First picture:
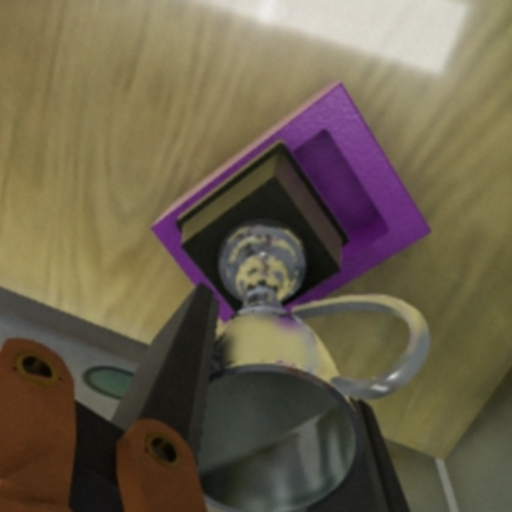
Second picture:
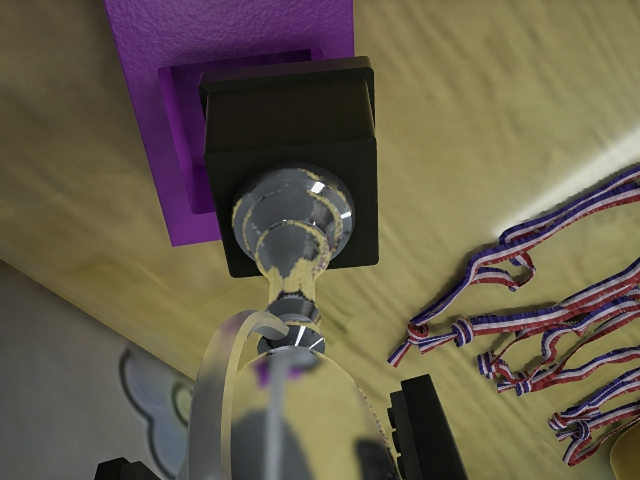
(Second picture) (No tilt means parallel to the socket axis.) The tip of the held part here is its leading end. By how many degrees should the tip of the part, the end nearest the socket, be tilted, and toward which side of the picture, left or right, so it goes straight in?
5° to the left

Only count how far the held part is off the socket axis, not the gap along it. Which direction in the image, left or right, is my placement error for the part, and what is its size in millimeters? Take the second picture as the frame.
Right, 13 mm

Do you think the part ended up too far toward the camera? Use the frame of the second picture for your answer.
Yes

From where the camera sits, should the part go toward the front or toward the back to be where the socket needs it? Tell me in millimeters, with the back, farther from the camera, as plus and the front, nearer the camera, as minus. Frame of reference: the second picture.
+10 mm

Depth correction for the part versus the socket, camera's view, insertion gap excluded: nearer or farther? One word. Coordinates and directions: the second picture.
farther
